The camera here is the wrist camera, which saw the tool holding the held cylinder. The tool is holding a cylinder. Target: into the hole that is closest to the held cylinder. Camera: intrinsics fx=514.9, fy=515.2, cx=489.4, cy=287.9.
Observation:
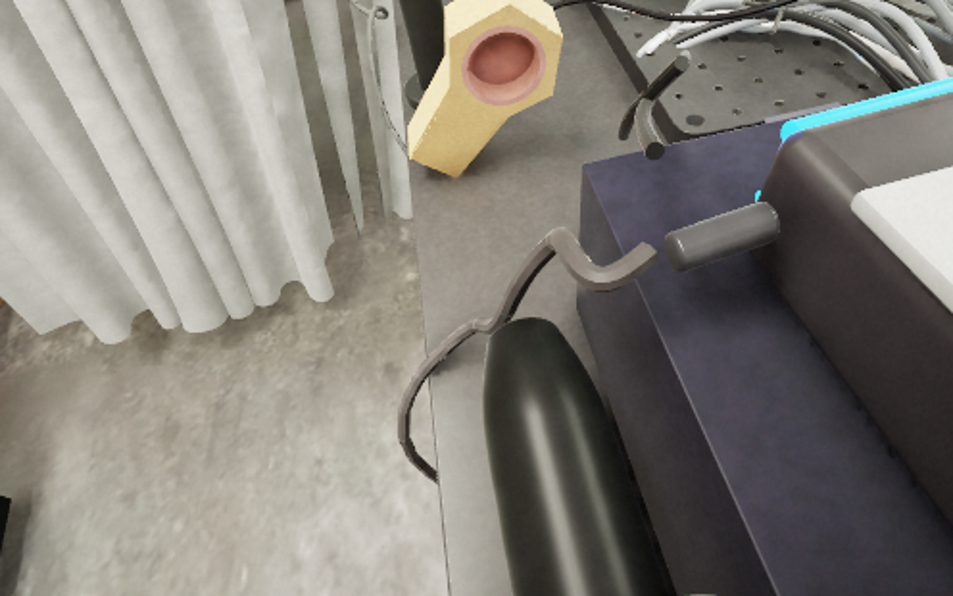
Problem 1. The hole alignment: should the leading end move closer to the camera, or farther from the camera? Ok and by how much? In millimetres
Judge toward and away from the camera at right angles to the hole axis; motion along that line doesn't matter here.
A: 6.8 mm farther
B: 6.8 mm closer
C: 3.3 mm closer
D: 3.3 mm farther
C
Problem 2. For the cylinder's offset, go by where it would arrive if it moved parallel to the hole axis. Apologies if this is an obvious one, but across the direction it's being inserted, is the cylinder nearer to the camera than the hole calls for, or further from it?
further
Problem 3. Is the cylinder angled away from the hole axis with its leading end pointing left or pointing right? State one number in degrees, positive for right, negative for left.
-4
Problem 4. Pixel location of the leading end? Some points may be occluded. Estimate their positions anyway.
(521, 335)
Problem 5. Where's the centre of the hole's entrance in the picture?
(503, 68)
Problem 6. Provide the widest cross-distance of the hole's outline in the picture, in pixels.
74
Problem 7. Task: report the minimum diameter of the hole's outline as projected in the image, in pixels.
66
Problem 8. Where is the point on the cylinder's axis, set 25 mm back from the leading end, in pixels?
(538, 400)
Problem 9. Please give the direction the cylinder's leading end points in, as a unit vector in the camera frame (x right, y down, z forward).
[-0.18, -0.78, 0.60]
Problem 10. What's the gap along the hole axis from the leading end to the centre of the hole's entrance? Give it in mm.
155.4 mm
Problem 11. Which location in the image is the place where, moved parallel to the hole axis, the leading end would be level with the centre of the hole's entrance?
(477, 80)
